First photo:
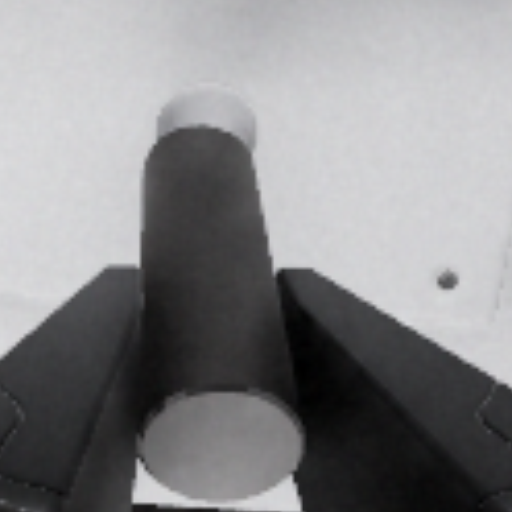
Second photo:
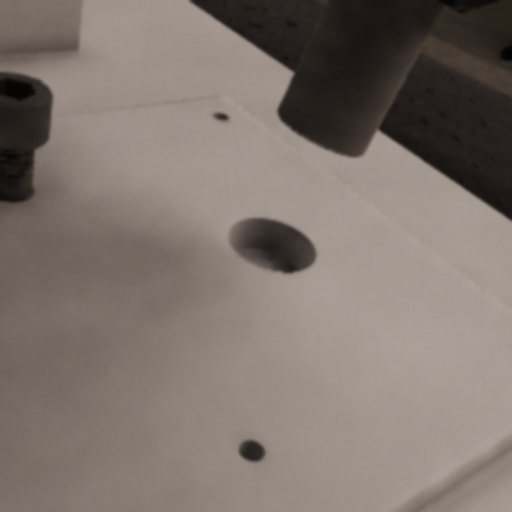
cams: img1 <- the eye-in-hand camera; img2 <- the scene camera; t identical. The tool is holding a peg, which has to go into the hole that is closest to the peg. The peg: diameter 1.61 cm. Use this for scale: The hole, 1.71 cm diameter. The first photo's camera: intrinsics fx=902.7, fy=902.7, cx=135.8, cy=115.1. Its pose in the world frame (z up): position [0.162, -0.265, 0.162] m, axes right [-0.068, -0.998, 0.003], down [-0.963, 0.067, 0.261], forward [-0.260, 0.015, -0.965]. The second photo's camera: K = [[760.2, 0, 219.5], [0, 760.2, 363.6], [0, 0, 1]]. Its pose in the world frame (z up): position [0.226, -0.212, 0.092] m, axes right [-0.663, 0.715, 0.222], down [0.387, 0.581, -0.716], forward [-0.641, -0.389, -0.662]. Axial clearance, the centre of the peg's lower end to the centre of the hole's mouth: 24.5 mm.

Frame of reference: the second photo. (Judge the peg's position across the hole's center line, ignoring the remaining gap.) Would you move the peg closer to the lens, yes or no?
No
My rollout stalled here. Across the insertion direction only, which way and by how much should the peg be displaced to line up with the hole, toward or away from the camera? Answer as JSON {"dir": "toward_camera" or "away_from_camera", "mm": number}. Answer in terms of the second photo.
{"dir": "away_from_camera", "mm": 2.9}
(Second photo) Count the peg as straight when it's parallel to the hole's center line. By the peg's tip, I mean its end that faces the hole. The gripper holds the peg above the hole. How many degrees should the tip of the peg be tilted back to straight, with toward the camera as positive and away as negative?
-10.8°
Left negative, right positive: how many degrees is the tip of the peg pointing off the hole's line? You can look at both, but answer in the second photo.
-8.4°
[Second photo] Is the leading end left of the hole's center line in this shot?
no
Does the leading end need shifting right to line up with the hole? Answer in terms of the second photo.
no
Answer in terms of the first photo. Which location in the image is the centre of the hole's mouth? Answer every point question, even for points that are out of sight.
(206, 133)
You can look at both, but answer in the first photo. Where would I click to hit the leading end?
(198, 172)
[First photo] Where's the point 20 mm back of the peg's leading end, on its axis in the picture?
(205, 259)
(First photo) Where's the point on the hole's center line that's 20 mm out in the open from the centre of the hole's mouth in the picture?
(217, 171)
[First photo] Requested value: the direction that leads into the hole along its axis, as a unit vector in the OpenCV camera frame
[0.00, -0.26, 0.97]
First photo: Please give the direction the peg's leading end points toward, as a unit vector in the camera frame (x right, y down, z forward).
[0.02, -0.48, 0.88]
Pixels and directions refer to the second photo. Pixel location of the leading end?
(319, 134)
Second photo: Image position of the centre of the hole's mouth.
(272, 243)
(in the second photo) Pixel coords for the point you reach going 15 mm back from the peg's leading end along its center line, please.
(364, 46)
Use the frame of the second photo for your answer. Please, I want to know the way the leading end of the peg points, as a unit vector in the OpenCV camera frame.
[-0.40, 0.77, 0.51]
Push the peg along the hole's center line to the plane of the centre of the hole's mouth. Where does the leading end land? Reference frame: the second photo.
(279, 254)
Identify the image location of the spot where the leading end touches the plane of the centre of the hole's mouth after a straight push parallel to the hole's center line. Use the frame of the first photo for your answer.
(188, 125)
